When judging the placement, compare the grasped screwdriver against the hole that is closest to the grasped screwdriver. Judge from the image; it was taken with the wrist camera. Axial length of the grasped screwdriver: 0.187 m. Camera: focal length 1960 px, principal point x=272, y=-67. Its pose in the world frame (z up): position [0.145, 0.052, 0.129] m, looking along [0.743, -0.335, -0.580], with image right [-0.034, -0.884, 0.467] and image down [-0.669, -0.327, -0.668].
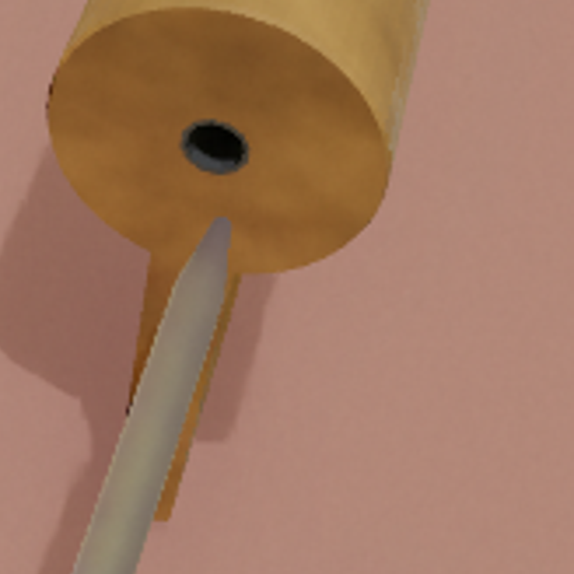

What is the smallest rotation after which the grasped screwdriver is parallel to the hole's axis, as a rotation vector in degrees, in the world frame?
[0, 2, 0]
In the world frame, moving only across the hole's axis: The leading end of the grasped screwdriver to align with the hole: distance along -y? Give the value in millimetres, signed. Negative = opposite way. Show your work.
Move right ≈ -2.6 mm, along [-0.25, -0.94, 0.24]
Move farther from the camera ≈ -4.6 mm, along [-0.06, -0.23, -0.97]
y: -2.6 × -0.94 + -4.6 × -0.23 = 3.5 mm
Answer: -3.5
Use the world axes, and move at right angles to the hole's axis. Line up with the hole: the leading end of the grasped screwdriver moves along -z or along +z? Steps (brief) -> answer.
Move right ≈ -2.6 mm, along [-0.25, -0.94, 0.24]
Move farther from the camera ≈ -4.6 mm, along [-0.06, -0.23, -0.97]
z: -2.6 × 0.24 + -4.6 × -0.97 = 3.8 mm
Answer: +z
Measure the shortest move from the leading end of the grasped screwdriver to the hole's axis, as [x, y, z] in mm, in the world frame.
[0.9, 3.5, 3.8]
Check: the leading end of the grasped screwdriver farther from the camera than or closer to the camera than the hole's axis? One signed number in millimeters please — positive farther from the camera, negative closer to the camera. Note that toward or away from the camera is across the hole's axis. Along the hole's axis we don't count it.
4.6
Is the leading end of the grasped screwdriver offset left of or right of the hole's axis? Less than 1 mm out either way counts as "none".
Right
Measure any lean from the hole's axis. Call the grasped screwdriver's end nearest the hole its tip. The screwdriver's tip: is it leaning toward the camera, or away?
toward
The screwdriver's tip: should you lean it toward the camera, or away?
away
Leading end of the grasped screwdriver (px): x=222, y=223
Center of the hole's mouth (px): x=214, y=147
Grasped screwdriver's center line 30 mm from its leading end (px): x=122, y=519
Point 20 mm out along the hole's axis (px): x=155, y=322
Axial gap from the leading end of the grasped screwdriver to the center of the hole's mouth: 3.5 mm
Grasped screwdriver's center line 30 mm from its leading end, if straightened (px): x=129, y=514
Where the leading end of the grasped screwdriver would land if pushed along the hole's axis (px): x=231, y=195
